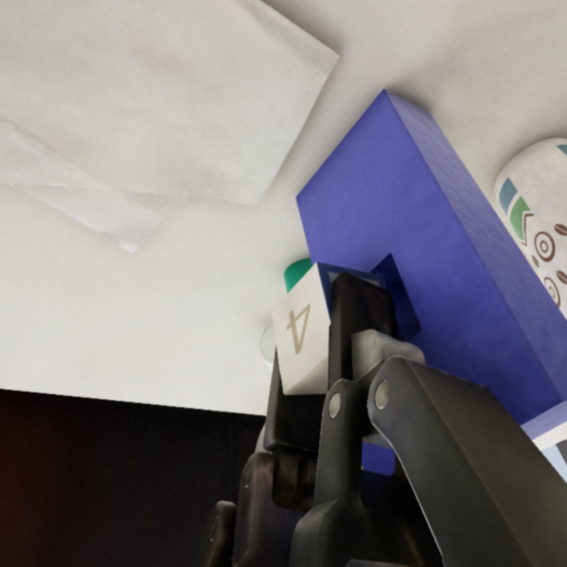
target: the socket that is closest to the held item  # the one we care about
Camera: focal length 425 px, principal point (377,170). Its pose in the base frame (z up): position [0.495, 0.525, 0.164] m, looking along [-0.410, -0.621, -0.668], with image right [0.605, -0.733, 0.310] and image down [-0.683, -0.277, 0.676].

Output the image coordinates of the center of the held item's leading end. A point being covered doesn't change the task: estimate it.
(369,332)
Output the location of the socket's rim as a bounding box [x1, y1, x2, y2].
[342, 252, 422, 375]
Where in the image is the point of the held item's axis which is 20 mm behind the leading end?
(325,328)
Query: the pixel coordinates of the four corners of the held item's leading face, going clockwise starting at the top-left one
(337,317), (382,274), (410,351), (356,394)
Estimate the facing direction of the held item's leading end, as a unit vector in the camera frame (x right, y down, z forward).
[0.74, 0.30, 0.60]
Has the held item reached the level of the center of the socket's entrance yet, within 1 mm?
yes
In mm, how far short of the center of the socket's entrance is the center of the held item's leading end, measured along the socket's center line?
0.9 mm
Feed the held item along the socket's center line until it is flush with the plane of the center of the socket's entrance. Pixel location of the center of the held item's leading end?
(371,332)
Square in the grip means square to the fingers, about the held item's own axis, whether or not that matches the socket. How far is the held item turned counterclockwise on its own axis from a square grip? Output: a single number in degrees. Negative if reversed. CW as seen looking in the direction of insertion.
0
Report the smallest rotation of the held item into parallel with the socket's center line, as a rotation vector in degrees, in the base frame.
[2, 0, 0]
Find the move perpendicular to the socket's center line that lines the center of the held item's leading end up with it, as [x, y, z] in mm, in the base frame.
[6.3, 0.0, -4.5]
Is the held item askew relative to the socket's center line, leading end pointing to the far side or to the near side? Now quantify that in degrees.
1° to the near side
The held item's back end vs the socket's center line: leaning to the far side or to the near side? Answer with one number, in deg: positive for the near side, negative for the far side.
-1
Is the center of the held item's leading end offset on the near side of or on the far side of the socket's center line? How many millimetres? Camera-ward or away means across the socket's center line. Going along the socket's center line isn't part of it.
2.8 mm to the far side
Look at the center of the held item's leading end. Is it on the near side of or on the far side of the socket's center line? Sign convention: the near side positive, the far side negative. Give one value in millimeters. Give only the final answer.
-2.8
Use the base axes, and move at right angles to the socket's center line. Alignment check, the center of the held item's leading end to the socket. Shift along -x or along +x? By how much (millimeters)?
6.3 mm +x
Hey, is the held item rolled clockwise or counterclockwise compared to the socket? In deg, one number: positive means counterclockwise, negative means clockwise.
1
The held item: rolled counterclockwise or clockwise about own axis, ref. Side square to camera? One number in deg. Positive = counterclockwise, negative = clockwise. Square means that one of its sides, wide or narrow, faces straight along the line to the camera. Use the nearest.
33
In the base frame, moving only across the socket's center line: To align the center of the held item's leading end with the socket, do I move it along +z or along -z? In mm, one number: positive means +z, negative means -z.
-4.5
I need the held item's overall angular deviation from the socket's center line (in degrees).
2
